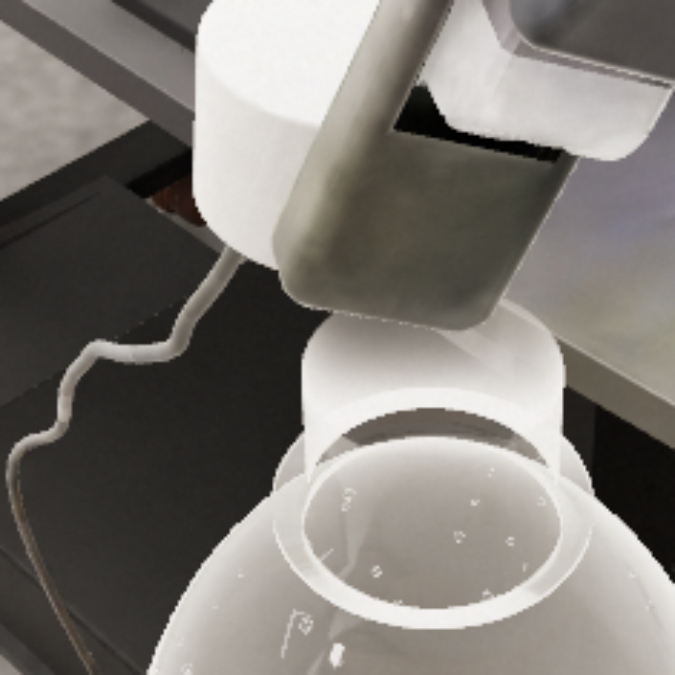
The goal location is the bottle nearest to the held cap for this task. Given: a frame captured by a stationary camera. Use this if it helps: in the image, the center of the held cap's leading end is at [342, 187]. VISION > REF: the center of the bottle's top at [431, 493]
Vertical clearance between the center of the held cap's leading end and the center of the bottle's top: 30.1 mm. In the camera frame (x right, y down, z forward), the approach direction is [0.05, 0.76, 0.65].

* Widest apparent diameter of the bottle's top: 323 px
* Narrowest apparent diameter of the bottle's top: 231 px
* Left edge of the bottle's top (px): [270, 495]
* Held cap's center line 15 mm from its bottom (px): [352, 61]
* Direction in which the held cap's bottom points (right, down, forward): [-0.04, 0.77, 0.64]
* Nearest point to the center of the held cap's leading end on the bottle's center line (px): [432, 270]
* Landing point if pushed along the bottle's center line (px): [349, 408]
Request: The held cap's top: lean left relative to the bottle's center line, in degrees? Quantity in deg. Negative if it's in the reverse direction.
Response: -5
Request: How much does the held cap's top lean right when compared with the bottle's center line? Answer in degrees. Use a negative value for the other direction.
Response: 5
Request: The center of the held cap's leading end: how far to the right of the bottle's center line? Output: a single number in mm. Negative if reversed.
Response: -9
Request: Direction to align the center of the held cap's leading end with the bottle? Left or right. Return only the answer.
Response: Right
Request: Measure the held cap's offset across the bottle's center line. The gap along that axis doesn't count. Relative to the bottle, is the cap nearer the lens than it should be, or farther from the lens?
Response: Farther
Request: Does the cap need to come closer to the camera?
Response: Yes.
